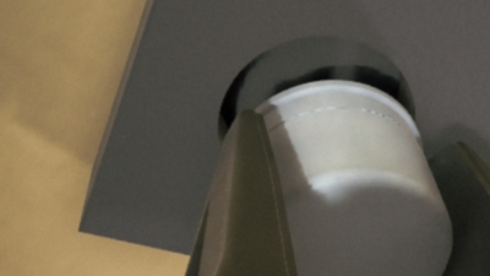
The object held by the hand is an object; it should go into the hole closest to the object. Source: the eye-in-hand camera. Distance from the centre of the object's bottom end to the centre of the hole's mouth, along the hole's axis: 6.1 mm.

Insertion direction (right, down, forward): [-0.18, -0.47, 0.87]
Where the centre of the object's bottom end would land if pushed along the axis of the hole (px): [321, 143]
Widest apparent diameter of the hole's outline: 199 px
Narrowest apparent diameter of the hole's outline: 171 px

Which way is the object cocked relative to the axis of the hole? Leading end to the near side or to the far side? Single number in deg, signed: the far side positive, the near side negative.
-5

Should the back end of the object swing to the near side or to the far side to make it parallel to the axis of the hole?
Near side
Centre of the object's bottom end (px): [325, 162]

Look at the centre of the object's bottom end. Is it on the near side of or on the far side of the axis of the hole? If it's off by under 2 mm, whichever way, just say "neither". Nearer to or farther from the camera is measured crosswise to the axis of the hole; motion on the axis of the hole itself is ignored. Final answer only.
Far side

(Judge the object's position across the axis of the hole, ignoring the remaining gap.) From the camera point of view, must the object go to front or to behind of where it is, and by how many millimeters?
To front, 3 mm
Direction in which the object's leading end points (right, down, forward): [-0.19, -0.54, 0.82]
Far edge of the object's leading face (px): [342, 233]
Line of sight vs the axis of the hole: 30 deg
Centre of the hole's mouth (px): [318, 126]
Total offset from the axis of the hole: 3 mm
